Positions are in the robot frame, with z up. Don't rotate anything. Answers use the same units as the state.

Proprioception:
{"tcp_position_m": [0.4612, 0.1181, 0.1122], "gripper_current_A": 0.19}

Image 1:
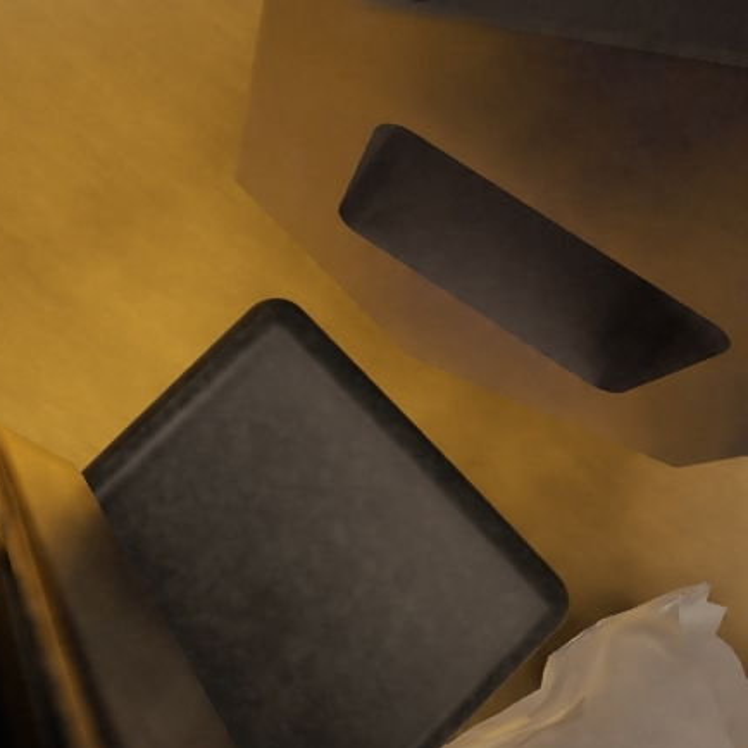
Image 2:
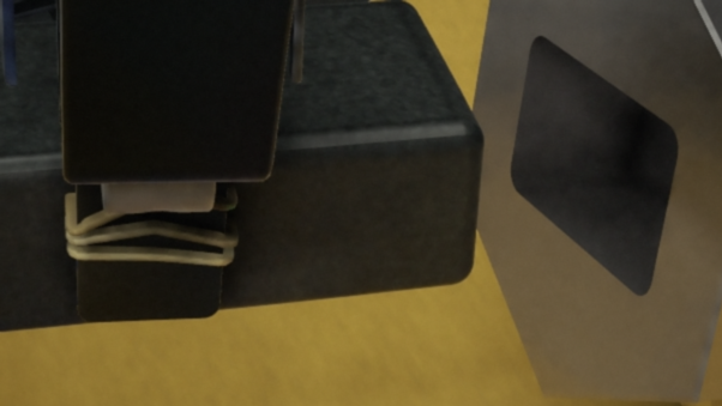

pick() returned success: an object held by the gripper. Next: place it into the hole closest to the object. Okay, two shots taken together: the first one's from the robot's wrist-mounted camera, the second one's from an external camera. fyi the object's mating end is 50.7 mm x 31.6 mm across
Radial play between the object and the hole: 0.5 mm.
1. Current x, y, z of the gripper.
[0.4612, 0.1181, 0.1122]
